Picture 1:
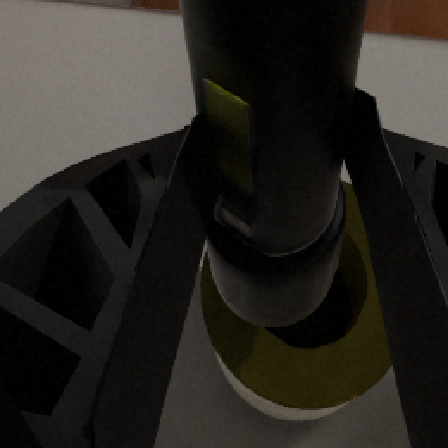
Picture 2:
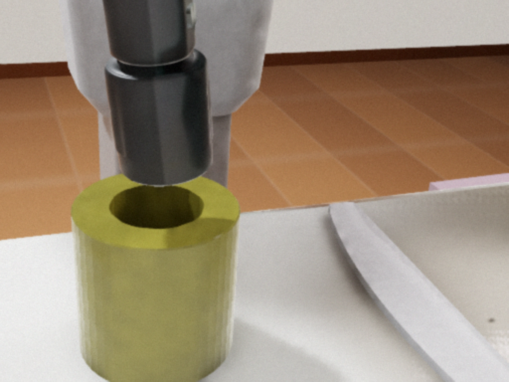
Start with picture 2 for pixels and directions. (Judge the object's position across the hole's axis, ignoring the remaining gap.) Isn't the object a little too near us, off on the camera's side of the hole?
Yes
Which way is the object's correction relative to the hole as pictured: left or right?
Left
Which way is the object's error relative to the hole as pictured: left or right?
Right
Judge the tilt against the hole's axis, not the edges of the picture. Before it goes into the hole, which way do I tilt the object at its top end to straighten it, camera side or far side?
Far side
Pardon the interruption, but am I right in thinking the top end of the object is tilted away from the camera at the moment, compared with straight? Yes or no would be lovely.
No
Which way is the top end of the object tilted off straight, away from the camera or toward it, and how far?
Toward the camera, 3 degrees
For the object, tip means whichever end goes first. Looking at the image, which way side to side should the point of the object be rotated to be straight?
Left
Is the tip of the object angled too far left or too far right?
Too far right
